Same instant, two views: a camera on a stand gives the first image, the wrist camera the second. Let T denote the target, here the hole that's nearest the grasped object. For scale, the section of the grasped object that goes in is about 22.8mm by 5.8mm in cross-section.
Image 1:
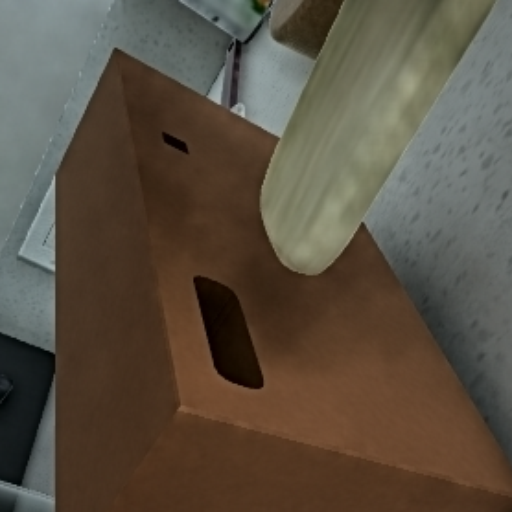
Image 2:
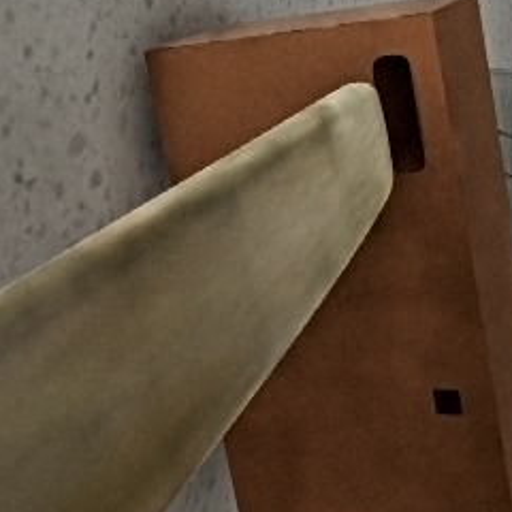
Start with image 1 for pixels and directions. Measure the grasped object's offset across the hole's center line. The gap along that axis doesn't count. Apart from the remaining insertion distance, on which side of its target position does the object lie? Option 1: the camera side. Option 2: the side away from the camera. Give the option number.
1
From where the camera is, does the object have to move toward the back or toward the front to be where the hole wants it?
back
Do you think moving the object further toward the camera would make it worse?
Yes
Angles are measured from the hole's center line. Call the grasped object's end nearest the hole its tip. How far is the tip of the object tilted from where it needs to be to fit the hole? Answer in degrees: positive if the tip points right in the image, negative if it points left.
+5.0°
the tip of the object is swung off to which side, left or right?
right
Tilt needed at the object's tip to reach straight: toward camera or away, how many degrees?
Toward, 5.4°
